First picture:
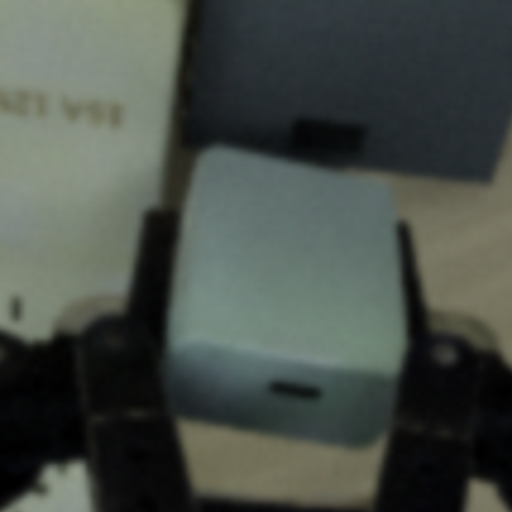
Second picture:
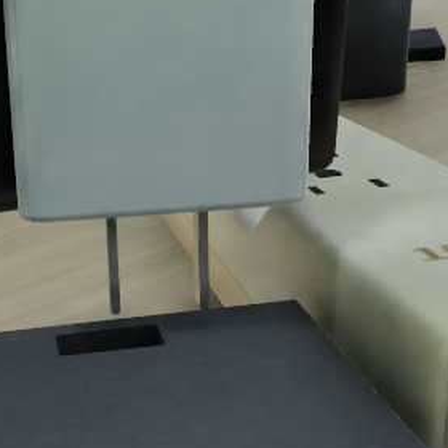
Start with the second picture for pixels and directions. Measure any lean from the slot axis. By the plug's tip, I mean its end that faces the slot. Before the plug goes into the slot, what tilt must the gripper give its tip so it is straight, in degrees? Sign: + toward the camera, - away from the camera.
-5°
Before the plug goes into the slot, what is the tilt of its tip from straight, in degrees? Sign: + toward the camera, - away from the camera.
+5°
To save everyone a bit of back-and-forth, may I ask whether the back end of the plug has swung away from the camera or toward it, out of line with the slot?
Away
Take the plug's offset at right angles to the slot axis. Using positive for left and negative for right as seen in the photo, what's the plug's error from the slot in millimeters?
-7.4 mm
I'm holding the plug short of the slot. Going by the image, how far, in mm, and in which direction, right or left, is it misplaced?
7.4 mm, right
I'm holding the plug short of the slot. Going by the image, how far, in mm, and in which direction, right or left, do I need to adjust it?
7.4 mm, left
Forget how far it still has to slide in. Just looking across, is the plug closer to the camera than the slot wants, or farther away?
farther away
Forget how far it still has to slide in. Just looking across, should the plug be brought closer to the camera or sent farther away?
closer
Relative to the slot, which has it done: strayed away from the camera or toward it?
away
